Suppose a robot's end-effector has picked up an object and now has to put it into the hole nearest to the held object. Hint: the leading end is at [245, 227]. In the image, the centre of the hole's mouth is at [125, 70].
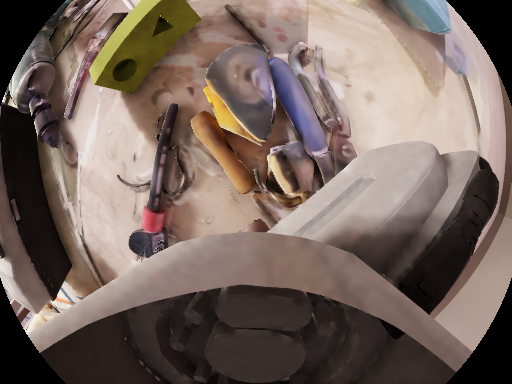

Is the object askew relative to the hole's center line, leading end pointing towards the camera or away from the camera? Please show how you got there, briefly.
If it were straight, the object would be seen about 98° from end-on
It's seen about 82° from end-on
Its tail end leans 98 - 82 = 16° towards the camera, so its leading end points away from the camera
Final answer: away
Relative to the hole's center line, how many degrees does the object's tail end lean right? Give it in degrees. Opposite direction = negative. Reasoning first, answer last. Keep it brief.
Leading end at [245, 227]
10 mm back along its center line: [252, 236]
If it were straight, that would be at [252, 235]
The difference has a component of 0.6 px left
At about 1.15 px/mm, that's 0.6 / 1.15 = 0.5 mm
Its tail end leans asin(0.5 / 10) = 3° that way, so its leading end points right
Final answer: -3
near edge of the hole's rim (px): [119, 61]
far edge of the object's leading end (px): [246, 228]
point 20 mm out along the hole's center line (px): [129, 78]
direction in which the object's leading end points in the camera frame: [-0.60, -0.76, 0.25]
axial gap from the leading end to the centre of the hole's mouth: 231.4 mm
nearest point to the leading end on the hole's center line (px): [239, 232]
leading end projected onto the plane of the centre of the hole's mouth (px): [129, 67]
